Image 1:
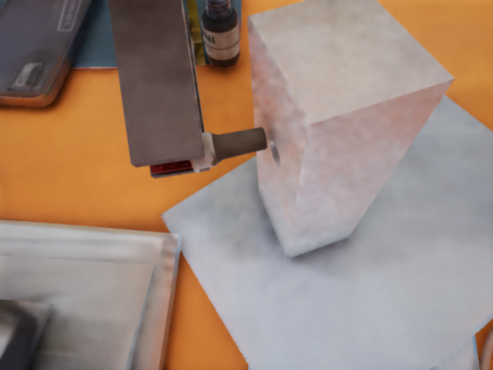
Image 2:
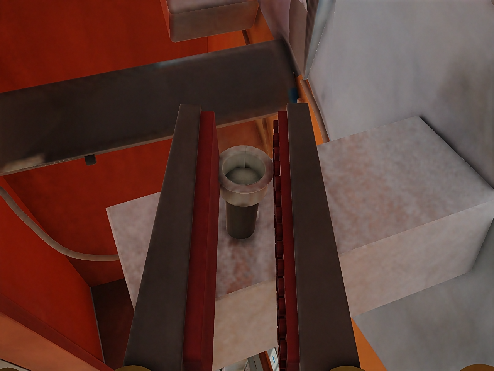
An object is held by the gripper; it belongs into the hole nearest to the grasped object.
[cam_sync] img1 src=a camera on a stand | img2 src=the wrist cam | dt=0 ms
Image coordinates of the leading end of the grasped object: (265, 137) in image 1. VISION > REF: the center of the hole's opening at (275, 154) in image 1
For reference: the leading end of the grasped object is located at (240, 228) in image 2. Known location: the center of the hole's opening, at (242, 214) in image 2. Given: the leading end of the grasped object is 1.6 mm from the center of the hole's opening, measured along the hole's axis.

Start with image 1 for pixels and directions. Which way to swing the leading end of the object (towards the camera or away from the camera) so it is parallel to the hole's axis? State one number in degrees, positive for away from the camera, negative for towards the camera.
6.0
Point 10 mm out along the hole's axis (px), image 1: (249, 162)
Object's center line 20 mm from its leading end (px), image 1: (211, 149)
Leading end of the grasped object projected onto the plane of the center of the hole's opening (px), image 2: (240, 231)
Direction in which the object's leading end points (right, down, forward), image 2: [-0.04, 0.61, 0.79]
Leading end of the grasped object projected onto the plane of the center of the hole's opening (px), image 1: (269, 136)

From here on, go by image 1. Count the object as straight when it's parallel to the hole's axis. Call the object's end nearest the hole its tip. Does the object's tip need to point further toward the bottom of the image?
No

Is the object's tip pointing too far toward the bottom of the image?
Yes
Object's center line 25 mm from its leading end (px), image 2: (243, 173)

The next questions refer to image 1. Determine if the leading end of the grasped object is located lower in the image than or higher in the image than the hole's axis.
Higher

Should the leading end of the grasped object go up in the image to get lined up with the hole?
No

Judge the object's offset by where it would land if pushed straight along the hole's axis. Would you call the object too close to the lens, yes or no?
No
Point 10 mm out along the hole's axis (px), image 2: (240, 190)
